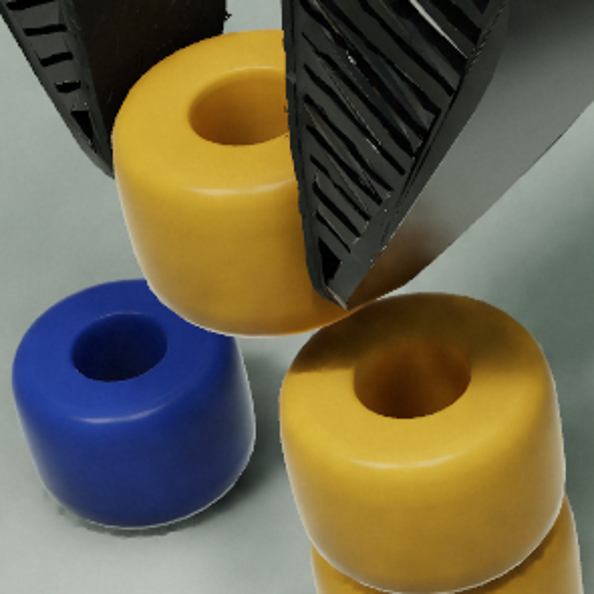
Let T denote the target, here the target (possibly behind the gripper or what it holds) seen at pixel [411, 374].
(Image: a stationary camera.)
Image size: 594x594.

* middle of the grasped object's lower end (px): (279, 256)
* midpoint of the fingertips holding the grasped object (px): (258, 239)
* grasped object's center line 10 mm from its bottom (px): (263, 179)
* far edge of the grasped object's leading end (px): (265, 174)
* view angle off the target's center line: 47 degrees
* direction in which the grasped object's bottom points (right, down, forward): [0.07, 0.68, 0.73]
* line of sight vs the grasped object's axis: 50 degrees
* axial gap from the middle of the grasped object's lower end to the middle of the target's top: 5.7 mm
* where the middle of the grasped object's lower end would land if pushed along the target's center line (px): (288, 298)

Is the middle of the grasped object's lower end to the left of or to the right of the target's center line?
left

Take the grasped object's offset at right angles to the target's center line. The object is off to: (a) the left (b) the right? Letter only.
a

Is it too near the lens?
No

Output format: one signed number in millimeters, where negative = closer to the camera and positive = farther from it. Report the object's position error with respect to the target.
14.6

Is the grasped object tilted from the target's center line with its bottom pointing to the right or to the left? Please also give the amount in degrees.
0 degrees
